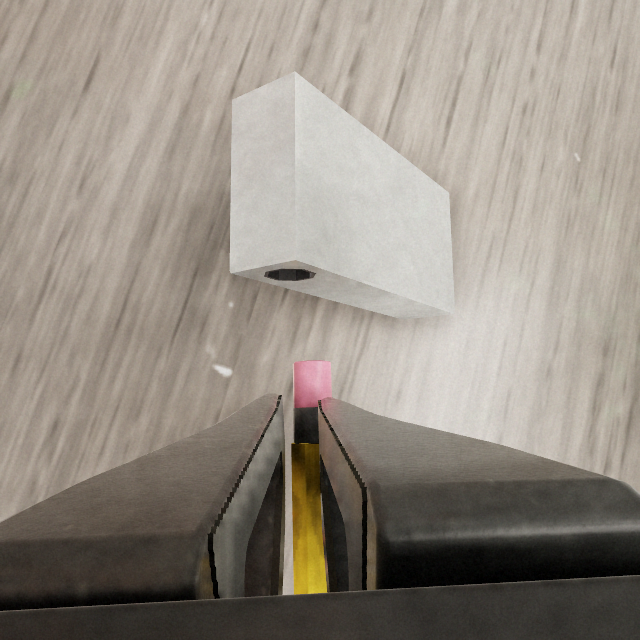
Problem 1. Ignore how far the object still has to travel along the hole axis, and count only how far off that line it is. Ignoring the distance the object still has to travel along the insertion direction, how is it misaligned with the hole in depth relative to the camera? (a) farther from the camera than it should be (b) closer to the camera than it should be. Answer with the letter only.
a
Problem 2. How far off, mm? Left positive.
-4.2 mm
